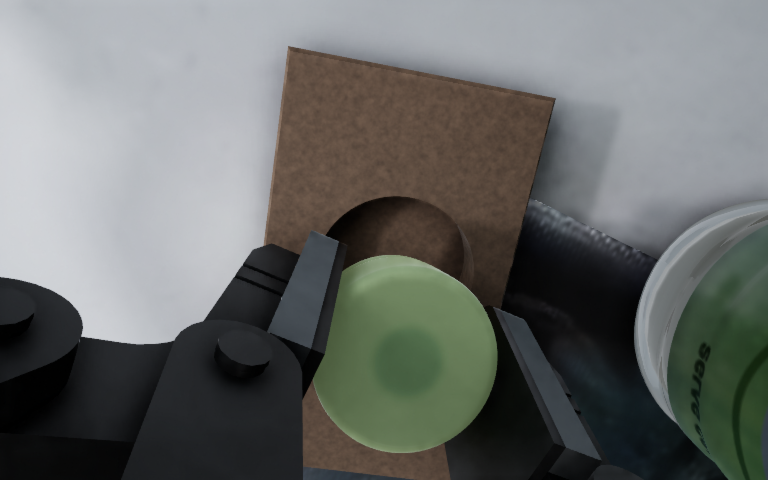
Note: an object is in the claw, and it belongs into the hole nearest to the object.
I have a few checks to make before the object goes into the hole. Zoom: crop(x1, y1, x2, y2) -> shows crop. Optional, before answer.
crop(210, 120, 530, 440)
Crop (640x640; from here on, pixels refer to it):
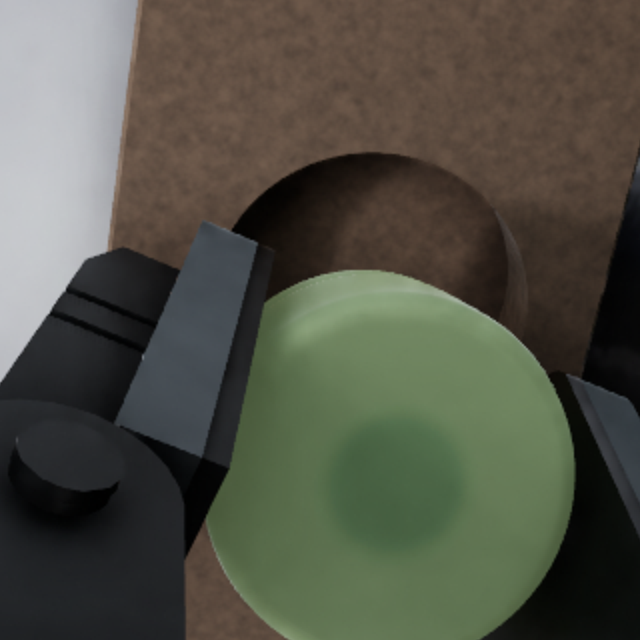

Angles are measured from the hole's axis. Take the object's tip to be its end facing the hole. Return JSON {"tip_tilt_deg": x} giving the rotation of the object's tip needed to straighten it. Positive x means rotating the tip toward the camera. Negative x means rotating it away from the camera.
{"tip_tilt_deg": 12}

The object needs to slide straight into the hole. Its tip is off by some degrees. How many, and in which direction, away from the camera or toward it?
12 degrees, away from the camera.

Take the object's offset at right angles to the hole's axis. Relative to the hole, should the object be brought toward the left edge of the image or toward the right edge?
It should be brought toward the right edge.

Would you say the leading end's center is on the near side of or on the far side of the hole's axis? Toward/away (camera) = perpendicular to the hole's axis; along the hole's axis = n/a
Far side

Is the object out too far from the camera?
Yes

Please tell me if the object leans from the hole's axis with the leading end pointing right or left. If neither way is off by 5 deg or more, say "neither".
Left

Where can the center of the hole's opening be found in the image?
(369, 309)

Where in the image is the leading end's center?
(360, 428)

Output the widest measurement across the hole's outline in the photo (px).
319 px

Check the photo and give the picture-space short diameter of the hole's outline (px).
298 px

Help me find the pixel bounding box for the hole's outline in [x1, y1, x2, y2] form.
[210, 153, 527, 452]

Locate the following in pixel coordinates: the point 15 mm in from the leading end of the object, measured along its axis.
(389, 474)

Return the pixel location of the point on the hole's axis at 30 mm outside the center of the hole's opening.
(395, 437)

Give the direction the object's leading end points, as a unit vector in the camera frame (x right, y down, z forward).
[-0.14, -0.05, 0.99]

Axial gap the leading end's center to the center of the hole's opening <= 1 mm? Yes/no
No

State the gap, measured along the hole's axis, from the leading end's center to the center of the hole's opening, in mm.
19.0 mm

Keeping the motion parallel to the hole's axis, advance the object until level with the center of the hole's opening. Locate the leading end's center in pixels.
(349, 349)
